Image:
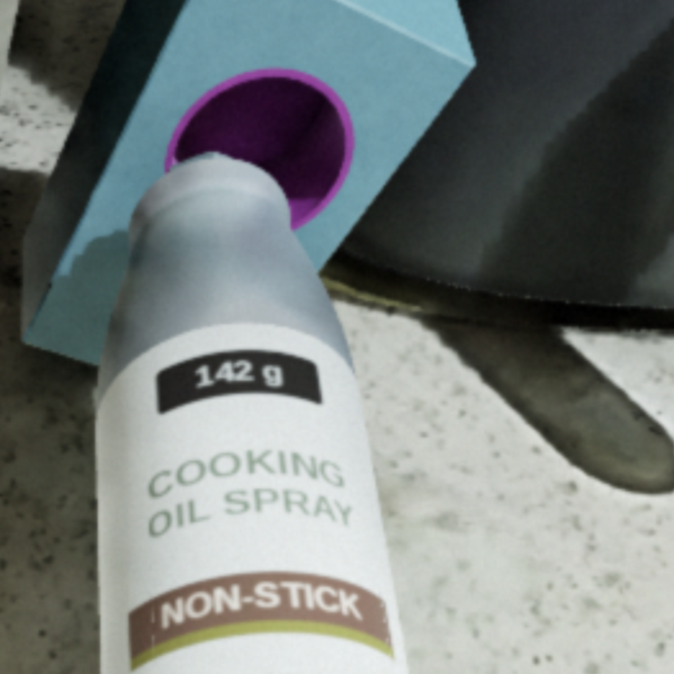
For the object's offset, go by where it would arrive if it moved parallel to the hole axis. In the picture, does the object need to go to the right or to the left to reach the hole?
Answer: It needs to go to the right.

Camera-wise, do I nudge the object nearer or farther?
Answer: farther
